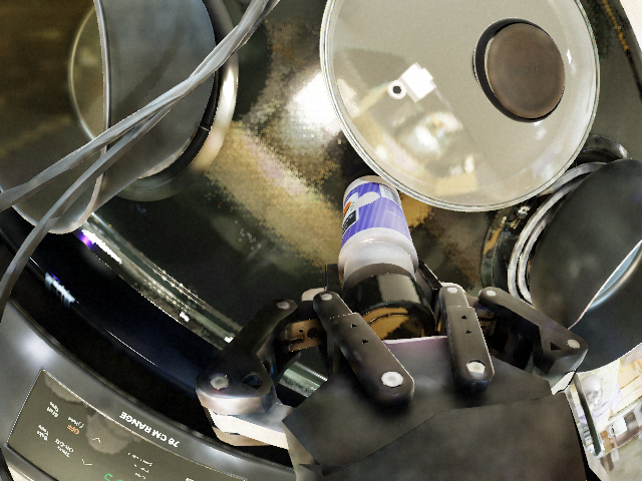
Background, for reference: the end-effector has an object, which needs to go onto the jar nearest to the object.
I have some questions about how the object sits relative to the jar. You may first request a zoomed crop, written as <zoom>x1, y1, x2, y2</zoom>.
<zoom>310, 240, 450, 380</zoom>
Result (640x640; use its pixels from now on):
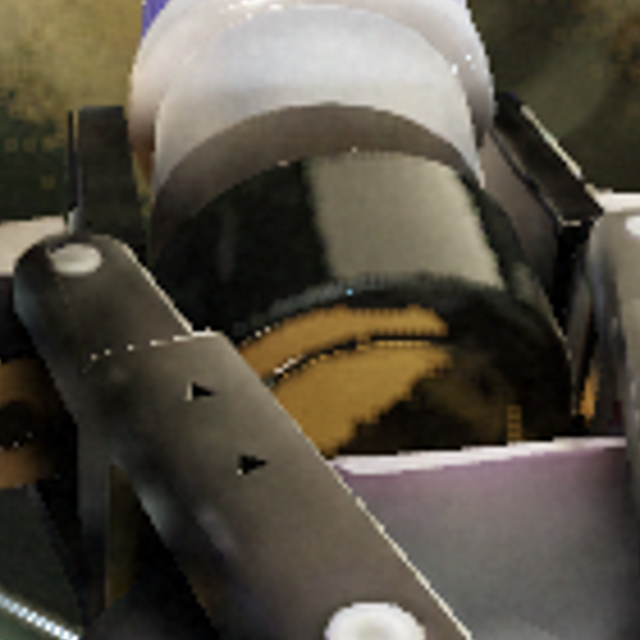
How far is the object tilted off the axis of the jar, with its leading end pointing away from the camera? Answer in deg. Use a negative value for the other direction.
+5
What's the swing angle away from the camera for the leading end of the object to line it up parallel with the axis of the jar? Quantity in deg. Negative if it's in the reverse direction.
-5
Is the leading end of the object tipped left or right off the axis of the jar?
Left
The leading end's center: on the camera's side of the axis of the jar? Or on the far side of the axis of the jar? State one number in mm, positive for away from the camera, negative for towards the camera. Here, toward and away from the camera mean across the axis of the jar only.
+6
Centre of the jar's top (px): (319, 240)
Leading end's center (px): (335, 313)
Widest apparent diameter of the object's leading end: 394 px
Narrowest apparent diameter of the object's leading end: 287 px
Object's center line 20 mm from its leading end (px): (368, 445)
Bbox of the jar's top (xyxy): [148, 105, 488, 353]
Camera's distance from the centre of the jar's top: 14.6 cm
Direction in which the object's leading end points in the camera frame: [0.00, -0.47, 0.88]
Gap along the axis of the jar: 5 mm
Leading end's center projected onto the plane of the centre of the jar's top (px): (332, 279)
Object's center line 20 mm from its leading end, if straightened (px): (343, 459)
